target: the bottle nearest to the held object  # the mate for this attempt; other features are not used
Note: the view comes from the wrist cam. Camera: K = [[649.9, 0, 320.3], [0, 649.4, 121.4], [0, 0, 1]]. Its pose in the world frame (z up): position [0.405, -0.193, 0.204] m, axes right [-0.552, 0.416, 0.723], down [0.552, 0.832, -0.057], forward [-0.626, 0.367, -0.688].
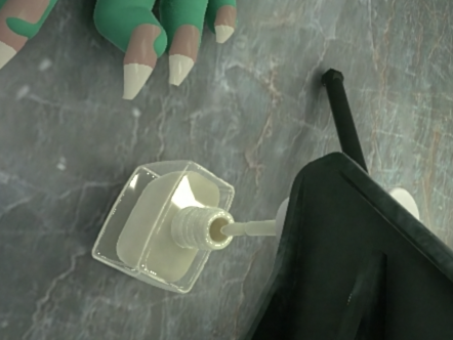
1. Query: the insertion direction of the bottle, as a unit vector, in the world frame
[0.00, 0.00, -1.00]

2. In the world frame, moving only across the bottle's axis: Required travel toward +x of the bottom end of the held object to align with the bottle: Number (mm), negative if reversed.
0

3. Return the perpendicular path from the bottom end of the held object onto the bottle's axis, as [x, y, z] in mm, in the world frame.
[-0.2, 0.5, 0.0]

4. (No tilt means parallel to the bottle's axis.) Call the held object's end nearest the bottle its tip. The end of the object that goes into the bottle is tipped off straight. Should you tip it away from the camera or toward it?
away

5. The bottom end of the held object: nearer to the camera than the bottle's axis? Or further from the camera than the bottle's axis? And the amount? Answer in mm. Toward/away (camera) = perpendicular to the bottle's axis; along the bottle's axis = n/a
0 mm

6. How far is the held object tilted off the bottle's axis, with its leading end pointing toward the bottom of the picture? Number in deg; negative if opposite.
5

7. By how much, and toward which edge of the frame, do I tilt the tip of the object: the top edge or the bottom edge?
5° toward the top edge

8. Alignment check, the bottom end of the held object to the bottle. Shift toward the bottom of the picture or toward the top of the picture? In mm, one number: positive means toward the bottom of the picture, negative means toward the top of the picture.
0

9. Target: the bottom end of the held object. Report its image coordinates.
(223, 229)

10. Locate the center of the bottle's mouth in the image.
(219, 229)

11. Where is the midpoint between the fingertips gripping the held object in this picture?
(385, 183)

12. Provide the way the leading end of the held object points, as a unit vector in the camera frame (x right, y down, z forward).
[-0.76, 0.13, 0.64]

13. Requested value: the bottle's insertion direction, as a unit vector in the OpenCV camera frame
[-0.72, 0.06, 0.69]

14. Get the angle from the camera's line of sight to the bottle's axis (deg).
38 degrees

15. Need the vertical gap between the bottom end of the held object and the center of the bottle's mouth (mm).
2 mm

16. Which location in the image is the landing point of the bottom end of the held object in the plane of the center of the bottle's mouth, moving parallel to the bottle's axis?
(218, 229)
